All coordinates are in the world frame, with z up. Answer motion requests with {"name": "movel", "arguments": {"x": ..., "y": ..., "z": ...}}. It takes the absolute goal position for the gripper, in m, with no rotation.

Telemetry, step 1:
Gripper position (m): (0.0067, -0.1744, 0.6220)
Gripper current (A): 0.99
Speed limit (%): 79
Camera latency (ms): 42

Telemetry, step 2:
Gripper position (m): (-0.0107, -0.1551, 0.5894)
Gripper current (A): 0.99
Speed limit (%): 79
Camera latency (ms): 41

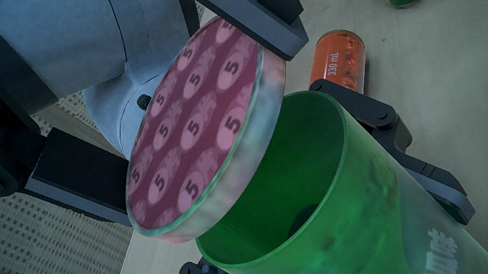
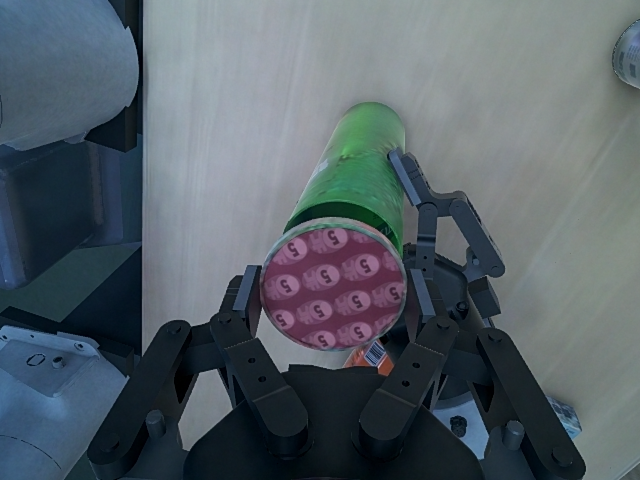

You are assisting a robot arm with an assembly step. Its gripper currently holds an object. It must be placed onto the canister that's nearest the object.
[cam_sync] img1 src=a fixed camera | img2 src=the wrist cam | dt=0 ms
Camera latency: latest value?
41 ms

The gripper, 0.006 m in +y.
{"name": "movel", "arguments": {"x": -0.0107, "y": -0.1491, "z": 0.5894}}
